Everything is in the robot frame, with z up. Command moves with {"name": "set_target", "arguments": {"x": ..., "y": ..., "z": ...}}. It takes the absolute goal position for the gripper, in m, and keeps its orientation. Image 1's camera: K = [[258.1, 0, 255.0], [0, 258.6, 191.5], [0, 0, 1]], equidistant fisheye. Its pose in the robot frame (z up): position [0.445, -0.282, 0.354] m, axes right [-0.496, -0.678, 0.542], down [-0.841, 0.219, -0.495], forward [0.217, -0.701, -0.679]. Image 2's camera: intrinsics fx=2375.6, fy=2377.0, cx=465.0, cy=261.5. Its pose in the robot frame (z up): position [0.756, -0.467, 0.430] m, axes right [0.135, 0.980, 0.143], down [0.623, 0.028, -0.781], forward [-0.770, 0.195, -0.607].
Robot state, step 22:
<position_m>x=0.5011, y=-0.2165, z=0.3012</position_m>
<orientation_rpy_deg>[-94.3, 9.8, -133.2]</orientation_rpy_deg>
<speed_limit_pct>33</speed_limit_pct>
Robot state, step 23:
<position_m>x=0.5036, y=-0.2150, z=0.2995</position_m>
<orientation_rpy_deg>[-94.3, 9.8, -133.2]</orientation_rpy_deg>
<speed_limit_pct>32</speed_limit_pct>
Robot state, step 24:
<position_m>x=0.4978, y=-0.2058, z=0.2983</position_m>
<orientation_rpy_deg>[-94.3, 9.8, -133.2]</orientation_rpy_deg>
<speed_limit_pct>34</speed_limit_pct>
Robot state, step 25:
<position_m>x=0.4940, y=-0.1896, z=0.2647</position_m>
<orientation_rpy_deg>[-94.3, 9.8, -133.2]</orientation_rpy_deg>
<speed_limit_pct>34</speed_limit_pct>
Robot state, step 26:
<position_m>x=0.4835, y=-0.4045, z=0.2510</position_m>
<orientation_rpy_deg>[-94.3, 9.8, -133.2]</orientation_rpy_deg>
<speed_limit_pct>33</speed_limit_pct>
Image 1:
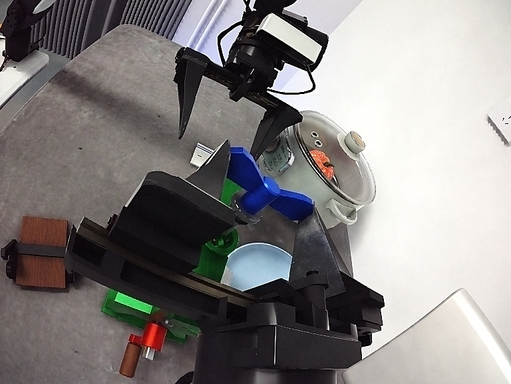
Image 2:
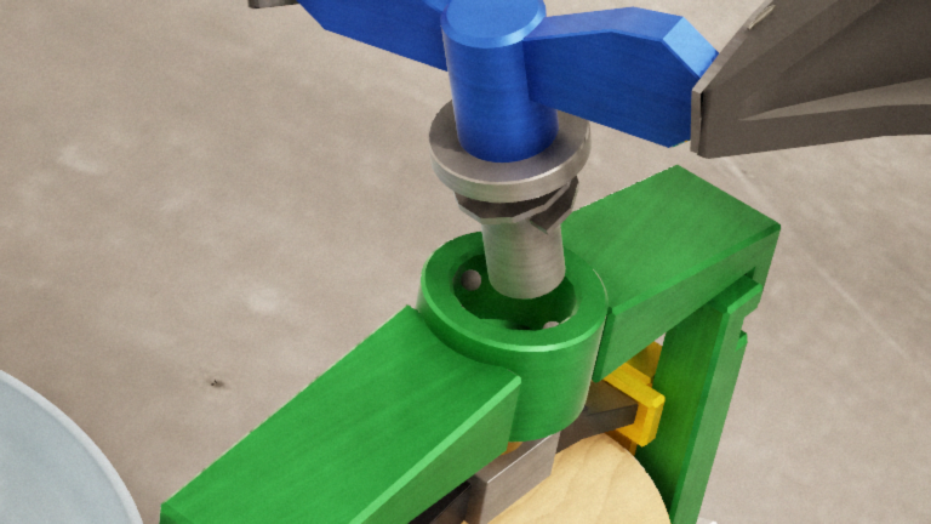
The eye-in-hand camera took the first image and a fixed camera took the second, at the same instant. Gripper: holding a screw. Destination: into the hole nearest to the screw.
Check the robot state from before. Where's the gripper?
x=0.4835, y=-0.4045, z=0.2510
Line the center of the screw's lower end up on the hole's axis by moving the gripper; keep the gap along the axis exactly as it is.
{"name": "set_target", "arguments": {"x": 0.4805, "y": -0.4053, "z": 0.2510}}
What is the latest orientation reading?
[-94.3, 9.8, -133.2]
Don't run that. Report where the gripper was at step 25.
x=0.4940, y=-0.1896, z=0.2647
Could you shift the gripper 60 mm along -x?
{"name": "set_target", "arguments": {"x": 0.4235, "y": -0.4045, "z": 0.2510}}
